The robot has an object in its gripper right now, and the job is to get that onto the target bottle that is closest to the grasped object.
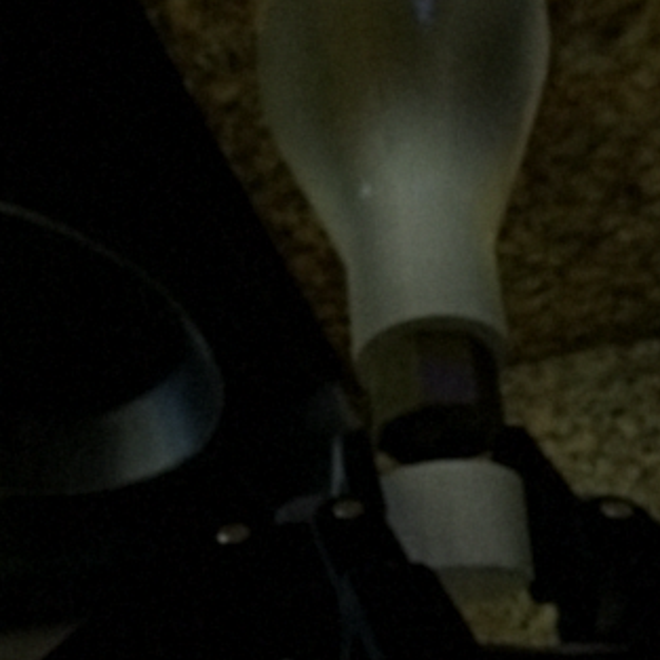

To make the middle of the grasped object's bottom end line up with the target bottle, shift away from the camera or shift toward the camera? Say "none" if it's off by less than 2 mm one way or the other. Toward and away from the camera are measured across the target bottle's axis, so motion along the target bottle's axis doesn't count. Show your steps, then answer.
Leading end at (442, 493), target bottle at (438, 437)
Gap along the axis ≈ 6.3 mm
Pushed straight on, it lands at (439, 465)
Its miss has a component of 28.0 px away from the camera
Scale that way ≈ 2.48 px/mm
Offset = 28.0 / 2.48 = 11.3 mm
=> toward
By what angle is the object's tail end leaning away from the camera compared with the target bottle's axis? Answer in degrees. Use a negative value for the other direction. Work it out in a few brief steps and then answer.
If it were straight, the object would be seen about 64° from end-on
It's seen about 68° from end-on
Its tail end leans 68 - 64 = 4° away from the camera, so its leading end points toward the camera
=> 4
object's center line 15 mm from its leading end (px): (449, 565)
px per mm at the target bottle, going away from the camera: 2.6
